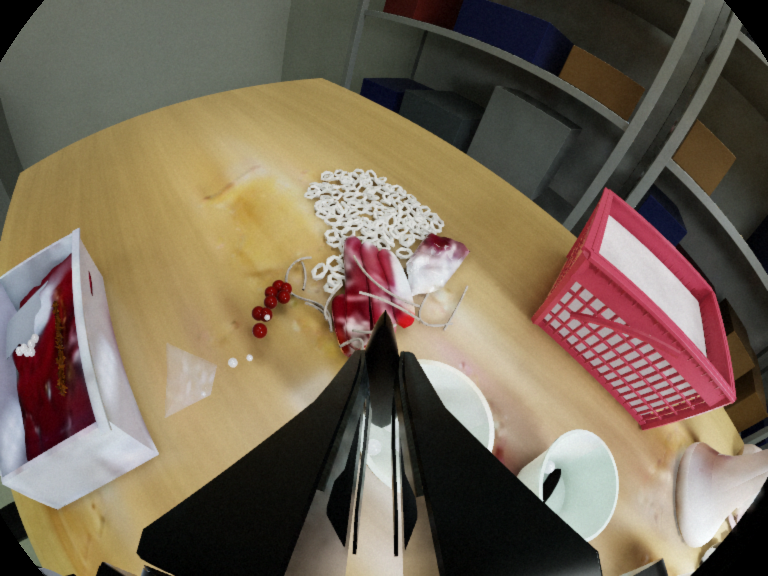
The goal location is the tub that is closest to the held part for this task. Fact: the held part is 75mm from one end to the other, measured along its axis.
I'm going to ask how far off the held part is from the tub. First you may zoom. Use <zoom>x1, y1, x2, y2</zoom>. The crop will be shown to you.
<zoom>250, 146, 680, 576</zoom>
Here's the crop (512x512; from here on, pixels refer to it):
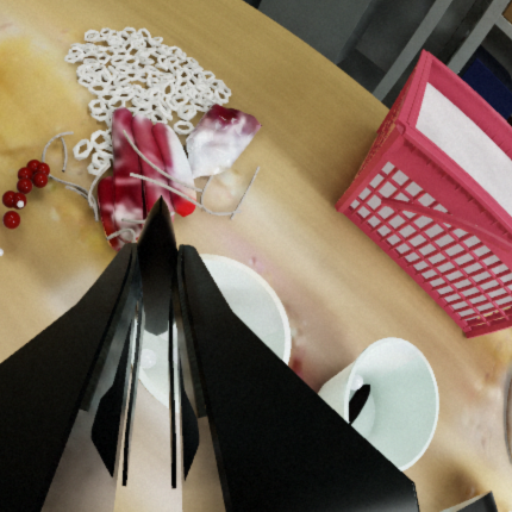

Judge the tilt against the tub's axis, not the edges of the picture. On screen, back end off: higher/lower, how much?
Higher, 8°

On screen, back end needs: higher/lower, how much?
Lower, 8°

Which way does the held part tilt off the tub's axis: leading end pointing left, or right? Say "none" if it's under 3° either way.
Right
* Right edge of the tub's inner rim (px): (284, 331)
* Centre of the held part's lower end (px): (156, 329)
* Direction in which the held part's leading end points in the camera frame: [-0.01, 0.73, 0.69]
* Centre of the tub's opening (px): (214, 333)

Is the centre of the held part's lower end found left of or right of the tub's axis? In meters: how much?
Left, 0.025 m
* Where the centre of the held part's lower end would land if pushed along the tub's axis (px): (154, 330)
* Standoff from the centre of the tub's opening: 0.003 m
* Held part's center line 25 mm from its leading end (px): (156, 302)

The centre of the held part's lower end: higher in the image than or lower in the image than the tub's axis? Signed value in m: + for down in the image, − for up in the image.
0.000
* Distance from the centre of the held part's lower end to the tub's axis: 0.025 m
